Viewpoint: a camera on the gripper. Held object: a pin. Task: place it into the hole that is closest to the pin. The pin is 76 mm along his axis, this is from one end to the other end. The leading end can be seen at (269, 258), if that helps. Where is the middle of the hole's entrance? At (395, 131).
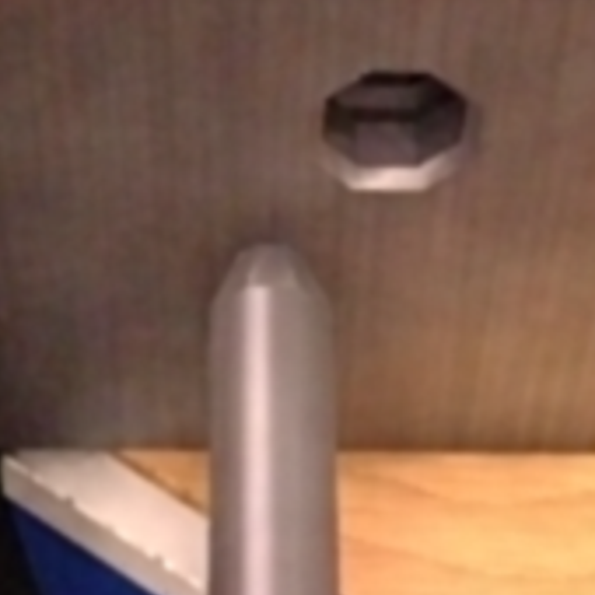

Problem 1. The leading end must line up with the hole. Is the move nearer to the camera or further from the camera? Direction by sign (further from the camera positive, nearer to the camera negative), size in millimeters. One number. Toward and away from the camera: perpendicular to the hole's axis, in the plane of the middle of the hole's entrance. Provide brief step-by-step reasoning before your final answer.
Leading end at (269, 258), hole at (395, 131)
Gap along the axis ≈ 3.0 mm
Pushed straight in, it lands at (269, 224)
Its miss has a component of 89.0 px further from the camera
Scale that way ≈ 9.87 px/mm
Offset = 89.0 / 9.87 = 9.0 mm
=> -9.0

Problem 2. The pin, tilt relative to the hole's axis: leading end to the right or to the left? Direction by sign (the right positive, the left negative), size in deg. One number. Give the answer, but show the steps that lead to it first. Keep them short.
Leading end at (269, 258)
20 mm back along its center line: (272, 523)
If it were straight, that would be at (272, 511)
The difference has a component of 1.0 px to the left
At about 16.07 px/mm, that's 1.0 / 16.07 = 0.1 mm
Its rear end leans asin(0.1 / 20) = 0° that way
=> 0

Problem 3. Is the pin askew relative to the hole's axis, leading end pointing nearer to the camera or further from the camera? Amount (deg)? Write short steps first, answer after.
If it were straight, the pin would be seen about 51° from end-on
It's seen about 56° from end-on
Its rear end leans 56 - 51 = 5° further from the camera, so its leading end points nearer to the camera
=> nearer, 5°

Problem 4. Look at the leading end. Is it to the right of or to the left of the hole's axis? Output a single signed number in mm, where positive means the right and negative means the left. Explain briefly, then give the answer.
Leading end at (269, 258), hole at (395, 131)
Gap along the axis ≈ 3.0 mm
Pushed straight in, it lands at (269, 224)
Its miss has a component of 128.9 px to the left
Scale that way ≈ 15.08 px/mm
Offset = 128.9 / 15.08 = 8.5 mm
=> -8.5

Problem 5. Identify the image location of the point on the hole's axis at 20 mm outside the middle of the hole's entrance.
(409, 384)

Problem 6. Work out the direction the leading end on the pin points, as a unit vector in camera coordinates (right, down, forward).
[-0.02, -0.86, 0.51]
